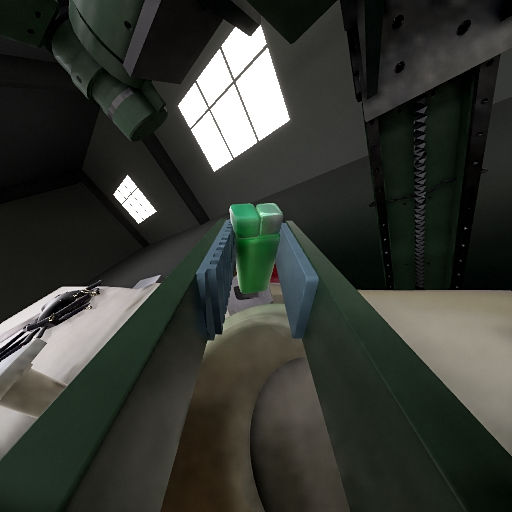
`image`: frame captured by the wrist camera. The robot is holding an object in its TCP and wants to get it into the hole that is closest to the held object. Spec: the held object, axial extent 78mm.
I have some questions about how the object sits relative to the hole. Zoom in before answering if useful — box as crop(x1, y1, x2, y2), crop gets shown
crop(210, 220, 320, 330)
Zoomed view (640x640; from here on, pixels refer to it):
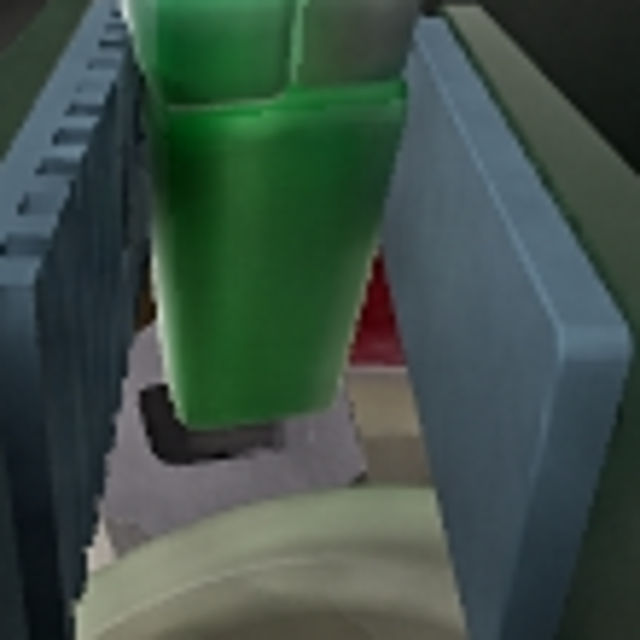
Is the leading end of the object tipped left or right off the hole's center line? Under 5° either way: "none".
none
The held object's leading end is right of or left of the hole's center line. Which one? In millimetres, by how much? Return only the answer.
Right, 3.5 mm
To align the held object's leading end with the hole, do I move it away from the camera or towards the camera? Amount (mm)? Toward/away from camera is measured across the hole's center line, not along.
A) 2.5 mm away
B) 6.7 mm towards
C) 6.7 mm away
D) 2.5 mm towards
A
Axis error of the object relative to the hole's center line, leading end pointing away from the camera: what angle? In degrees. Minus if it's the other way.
0
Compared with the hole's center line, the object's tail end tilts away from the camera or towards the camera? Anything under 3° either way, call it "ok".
ok
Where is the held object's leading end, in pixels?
(249, 393)
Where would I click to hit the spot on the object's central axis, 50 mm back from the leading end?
(271, 179)
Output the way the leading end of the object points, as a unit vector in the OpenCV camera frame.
[-0.06, 0.56, 0.83]
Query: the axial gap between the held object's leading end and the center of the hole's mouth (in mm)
15.4 mm
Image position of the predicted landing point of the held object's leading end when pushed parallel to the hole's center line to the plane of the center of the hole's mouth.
(246, 433)
